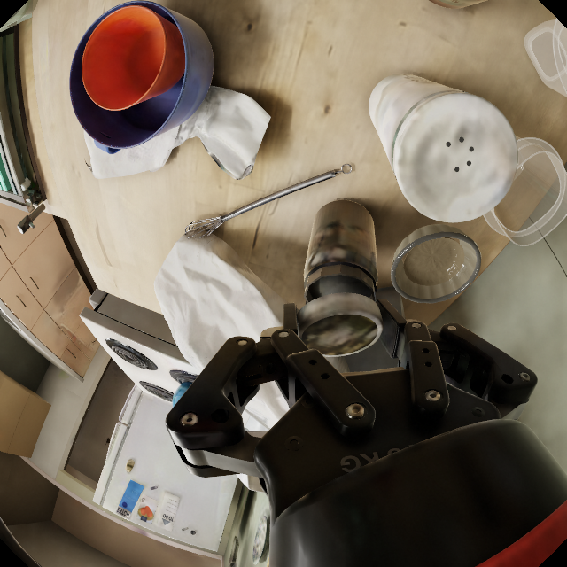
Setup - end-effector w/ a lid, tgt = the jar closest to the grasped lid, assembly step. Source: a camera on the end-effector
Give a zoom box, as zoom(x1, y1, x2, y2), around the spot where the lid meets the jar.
zoom(270, 240, 410, 380)
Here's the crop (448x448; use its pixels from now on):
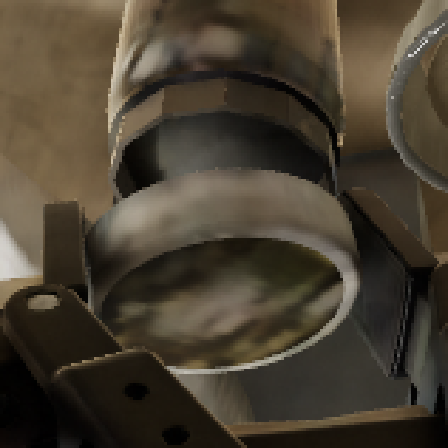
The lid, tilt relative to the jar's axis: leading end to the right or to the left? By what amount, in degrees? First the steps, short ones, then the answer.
Leading end at (215, 258)
10 mm back along its center line: (221, 301)
If it were straight, that would be at (211, 302)
The difference has a component of 10.0 px to the right
At about 5.29 px/mm, that's 10.0 / 5.29 = 1.9 mm
Its tail end leans asin(1.9 / 10) = 11° that way, so its leading end points to the left
Answer: left, 11 degrees
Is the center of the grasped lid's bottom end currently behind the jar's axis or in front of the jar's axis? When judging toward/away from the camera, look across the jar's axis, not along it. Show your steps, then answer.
Leading end at (215, 258), jar at (221, 188)
Gap along the axis ≈ 19.4 mm
Pushed straight on, it lands at (222, 182)
Its miss has a component of 5.9 px toward the viewer
Scale that way ≈ 3.05 px/mm
Offset = 5.9 / 3.05 = 1.9 mm
Answer: in front
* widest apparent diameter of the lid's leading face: 276 px
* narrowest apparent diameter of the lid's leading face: 160 px
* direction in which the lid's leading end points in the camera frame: [0.01, -0.73, 0.68]
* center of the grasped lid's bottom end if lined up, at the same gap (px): (215, 264)
